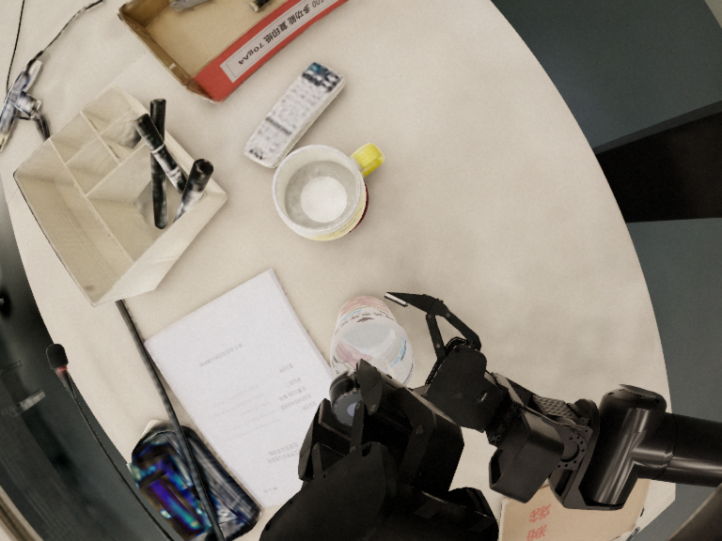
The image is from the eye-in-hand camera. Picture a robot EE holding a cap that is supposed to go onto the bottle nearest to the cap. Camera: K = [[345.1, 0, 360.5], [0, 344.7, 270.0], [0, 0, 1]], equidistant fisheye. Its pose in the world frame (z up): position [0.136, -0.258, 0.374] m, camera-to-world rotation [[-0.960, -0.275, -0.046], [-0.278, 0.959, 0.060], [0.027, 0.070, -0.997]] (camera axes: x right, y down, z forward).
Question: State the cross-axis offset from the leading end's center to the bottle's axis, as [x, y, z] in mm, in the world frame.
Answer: [-13.8, -4.2, 0.0]
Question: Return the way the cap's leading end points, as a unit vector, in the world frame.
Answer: [0.14, -0.22, -0.97]
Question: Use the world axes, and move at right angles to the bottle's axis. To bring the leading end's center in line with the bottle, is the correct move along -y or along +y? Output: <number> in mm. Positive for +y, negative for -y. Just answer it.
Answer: -4
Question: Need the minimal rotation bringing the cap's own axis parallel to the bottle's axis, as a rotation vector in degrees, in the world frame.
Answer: [13, 8, 0]
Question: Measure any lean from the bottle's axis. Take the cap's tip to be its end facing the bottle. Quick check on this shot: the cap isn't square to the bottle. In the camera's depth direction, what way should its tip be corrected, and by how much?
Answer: Away from the camera, 15.0°
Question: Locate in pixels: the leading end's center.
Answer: (354, 388)
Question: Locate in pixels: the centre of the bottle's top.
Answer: (376, 384)
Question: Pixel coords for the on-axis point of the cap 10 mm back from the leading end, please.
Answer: (355, 398)
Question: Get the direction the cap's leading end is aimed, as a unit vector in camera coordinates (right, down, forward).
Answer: [-0.10, -0.32, 0.94]
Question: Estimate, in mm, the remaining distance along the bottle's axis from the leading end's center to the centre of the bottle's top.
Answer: 6 mm
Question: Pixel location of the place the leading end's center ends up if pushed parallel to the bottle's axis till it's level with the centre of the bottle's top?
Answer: (354, 385)
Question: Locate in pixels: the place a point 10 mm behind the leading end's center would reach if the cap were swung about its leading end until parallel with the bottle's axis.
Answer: (354, 395)
